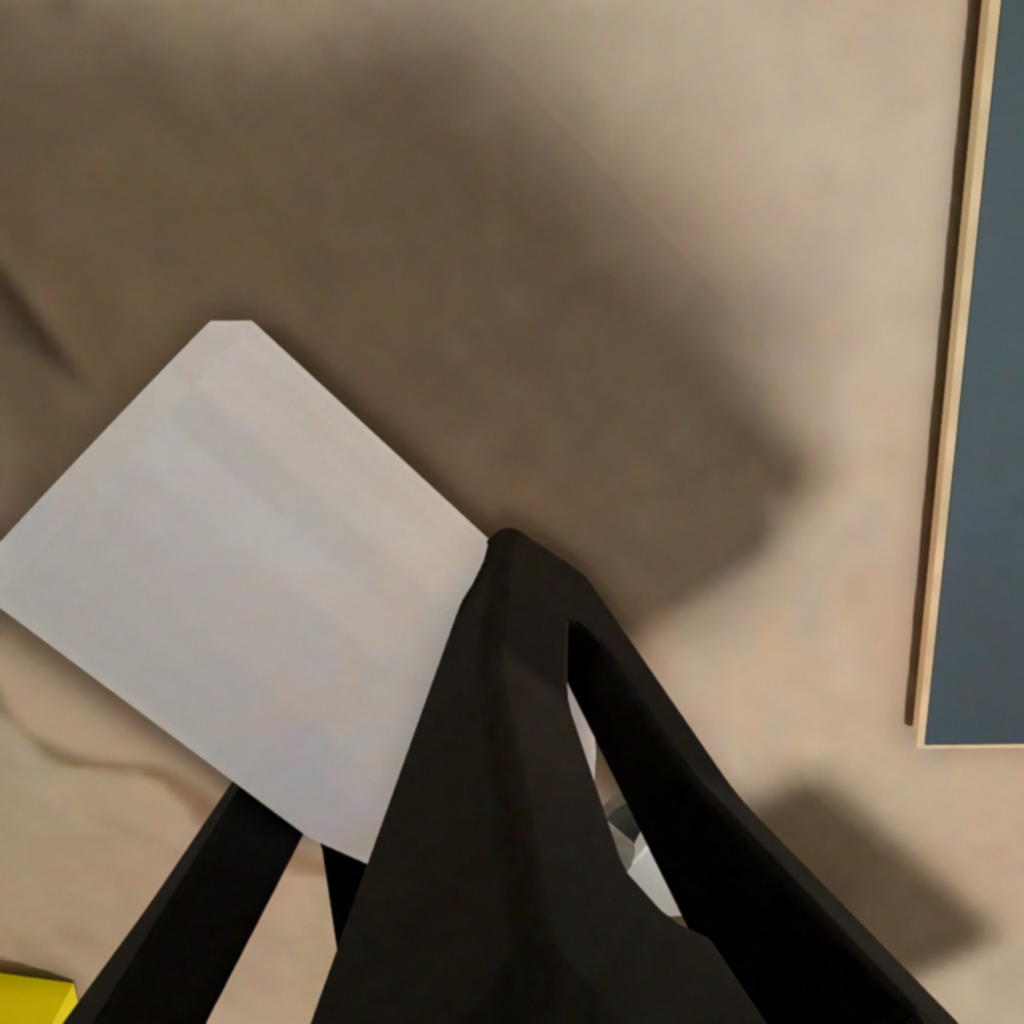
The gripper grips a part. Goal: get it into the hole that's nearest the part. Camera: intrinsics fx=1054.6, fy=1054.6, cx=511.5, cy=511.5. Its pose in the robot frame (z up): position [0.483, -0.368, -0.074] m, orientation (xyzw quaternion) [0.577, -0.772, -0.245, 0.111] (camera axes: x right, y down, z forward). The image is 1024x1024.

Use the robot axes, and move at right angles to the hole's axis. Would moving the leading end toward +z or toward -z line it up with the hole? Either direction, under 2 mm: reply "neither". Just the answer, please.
-z
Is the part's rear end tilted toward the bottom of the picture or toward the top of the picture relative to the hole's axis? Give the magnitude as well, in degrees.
0°
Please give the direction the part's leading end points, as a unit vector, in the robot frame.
[-0.90, -0.44, -0.01]
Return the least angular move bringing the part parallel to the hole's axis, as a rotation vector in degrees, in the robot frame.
[0, 0, 0]
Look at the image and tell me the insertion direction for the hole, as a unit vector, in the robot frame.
[-0.90, -0.44, 0.00]
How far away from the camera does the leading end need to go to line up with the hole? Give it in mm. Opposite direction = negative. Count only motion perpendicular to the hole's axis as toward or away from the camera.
5
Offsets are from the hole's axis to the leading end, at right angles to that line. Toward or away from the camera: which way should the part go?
Away from the camera
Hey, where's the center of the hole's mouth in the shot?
[620, 829]
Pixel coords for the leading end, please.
[614, 862]
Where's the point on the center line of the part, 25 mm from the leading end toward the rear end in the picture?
[479, 750]
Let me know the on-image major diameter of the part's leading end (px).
55
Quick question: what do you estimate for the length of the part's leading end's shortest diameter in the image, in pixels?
31
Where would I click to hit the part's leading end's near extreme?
[626, 873]
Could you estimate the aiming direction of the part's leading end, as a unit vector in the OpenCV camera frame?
[0.69, 0.65, 0.30]
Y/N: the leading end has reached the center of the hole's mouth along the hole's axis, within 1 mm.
Yes
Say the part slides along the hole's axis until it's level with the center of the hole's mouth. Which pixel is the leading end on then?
[616, 865]
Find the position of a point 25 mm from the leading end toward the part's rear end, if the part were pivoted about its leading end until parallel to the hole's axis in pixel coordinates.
[479, 749]
